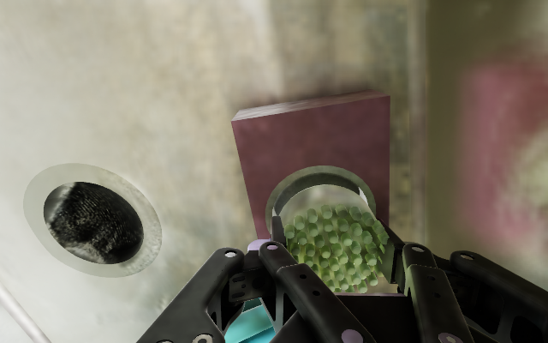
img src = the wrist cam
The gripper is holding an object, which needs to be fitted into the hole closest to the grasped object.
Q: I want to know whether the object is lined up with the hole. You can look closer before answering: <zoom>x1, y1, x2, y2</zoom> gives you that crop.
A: <zoom>220, 120, 410, 310</zoom>
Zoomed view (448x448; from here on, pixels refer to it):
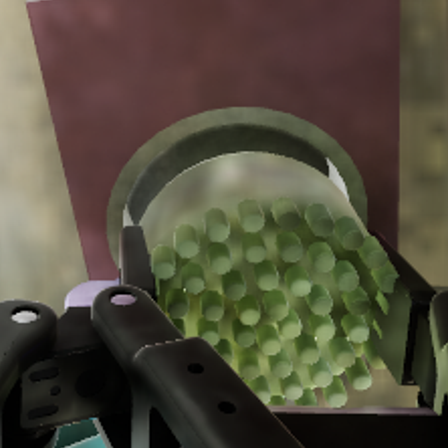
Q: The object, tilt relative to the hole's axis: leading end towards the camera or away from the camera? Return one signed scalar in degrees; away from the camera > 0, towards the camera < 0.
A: -0.6
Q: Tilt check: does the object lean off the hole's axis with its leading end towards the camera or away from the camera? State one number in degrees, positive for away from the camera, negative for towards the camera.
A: -0.6
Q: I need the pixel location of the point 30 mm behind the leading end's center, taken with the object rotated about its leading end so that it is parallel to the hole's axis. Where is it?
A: x=261, y=316
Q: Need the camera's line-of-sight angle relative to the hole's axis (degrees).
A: 33.9°
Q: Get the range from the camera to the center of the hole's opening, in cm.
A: 17.8 cm
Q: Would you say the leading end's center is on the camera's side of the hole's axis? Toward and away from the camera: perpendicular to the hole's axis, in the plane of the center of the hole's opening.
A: no
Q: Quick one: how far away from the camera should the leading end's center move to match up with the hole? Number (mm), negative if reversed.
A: -4.9
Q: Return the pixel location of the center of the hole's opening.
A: x=235, y=227
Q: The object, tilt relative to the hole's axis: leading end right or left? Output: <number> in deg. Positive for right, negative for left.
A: -1.0
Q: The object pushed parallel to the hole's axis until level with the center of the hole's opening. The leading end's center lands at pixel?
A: x=241, y=240
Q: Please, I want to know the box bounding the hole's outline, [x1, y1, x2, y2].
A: [122, 123, 349, 316]
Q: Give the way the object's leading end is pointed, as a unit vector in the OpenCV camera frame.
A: [0.00, -0.40, 0.92]
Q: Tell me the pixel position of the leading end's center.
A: x=242, y=242
